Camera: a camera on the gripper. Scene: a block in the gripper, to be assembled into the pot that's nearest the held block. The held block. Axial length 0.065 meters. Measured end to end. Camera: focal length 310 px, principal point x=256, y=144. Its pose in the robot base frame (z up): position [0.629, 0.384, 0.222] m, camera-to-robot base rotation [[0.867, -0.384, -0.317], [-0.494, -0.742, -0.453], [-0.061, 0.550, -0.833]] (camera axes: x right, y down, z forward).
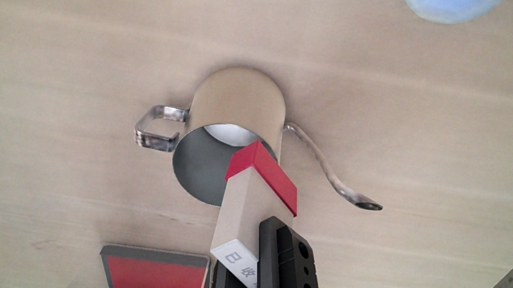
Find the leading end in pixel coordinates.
x=265, y=171

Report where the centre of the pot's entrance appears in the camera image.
x=225, y=169

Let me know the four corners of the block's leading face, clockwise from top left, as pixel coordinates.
x=232, y=154, x=258, y=139, x=297, y=188, x=272, y=200

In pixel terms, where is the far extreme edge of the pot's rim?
x=221, y=207

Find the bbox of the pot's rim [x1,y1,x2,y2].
[173, 124, 277, 207]

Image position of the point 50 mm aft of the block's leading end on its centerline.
x=254, y=241

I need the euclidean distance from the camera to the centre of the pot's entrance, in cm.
18.5 cm

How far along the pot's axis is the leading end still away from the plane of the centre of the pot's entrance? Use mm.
8 mm

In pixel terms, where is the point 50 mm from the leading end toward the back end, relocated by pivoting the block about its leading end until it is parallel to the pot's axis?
x=261, y=245

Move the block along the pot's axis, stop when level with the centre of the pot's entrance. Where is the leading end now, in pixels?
x=266, y=162

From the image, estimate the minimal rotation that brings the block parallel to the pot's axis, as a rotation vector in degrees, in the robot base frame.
[4, 1, 0]

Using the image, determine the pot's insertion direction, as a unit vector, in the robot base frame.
[0.00, 0.00, -1.00]

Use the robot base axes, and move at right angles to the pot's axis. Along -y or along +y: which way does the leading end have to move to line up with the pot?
+y

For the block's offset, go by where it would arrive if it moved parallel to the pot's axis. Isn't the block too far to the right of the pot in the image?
Yes

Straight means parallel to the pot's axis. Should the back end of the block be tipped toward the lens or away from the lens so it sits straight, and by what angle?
Away from the lens, 2°

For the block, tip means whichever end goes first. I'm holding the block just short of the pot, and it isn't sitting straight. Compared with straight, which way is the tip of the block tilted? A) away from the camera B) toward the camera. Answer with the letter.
A

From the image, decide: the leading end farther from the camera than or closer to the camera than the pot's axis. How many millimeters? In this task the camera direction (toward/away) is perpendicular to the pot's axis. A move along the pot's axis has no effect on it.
closer, 9 mm

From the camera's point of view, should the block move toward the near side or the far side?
Toward the far side.

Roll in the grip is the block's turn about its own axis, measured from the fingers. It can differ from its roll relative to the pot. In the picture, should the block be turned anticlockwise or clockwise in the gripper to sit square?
anticlockwise

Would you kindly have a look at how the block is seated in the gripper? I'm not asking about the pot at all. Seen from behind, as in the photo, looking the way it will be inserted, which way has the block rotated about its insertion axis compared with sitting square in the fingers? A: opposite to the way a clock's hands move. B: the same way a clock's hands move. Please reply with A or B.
B

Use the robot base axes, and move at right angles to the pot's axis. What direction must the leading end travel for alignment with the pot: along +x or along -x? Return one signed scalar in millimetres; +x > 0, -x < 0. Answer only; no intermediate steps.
-24

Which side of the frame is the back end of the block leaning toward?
Left

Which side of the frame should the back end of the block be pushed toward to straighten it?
Right
